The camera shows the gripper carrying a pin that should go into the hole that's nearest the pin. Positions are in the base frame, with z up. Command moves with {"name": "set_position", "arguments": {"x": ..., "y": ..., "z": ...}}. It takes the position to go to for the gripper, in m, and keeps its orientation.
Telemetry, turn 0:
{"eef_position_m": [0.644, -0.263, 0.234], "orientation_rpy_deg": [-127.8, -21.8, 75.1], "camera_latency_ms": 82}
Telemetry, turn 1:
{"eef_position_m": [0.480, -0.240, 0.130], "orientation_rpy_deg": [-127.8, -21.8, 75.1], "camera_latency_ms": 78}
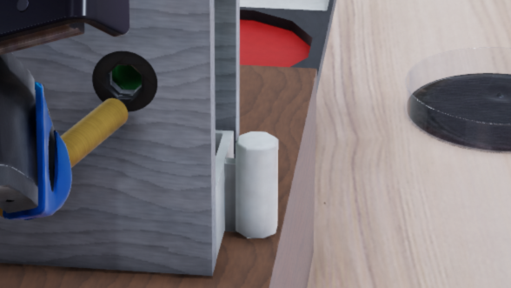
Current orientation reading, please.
[-127.8, -21.8, 75.1]
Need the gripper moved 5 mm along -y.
{"name": "set_position", "arguments": {"x": 0.480, "y": -0.245, "z": 0.130}}
